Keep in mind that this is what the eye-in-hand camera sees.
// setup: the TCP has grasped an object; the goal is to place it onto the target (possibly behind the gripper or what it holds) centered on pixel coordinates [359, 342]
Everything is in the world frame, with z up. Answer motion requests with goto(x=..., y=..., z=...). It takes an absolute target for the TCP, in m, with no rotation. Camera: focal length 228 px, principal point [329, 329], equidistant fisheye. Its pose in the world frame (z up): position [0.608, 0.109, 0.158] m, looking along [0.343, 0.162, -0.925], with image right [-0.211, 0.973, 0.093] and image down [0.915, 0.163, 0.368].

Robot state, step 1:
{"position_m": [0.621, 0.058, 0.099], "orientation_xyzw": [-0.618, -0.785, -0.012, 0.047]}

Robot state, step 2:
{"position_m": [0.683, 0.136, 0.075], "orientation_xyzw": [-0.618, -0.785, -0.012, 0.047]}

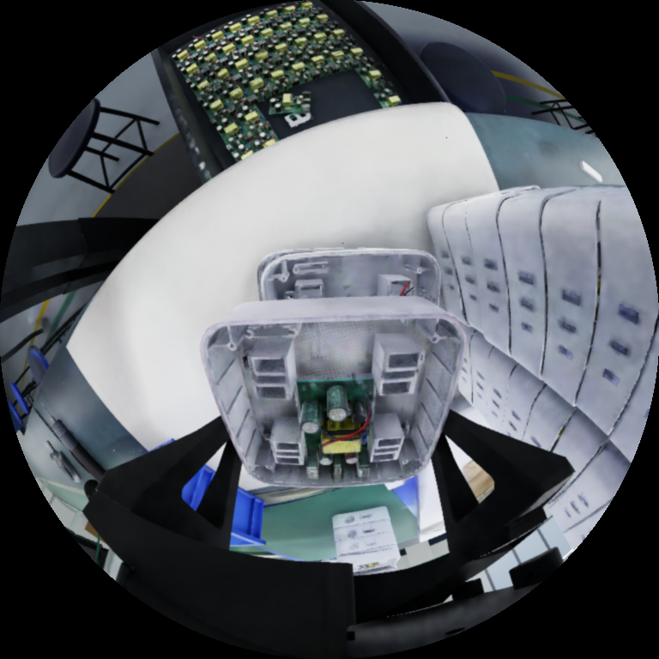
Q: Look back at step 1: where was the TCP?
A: [0.621, 0.058, 0.099]
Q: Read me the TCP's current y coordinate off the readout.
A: 0.136 m
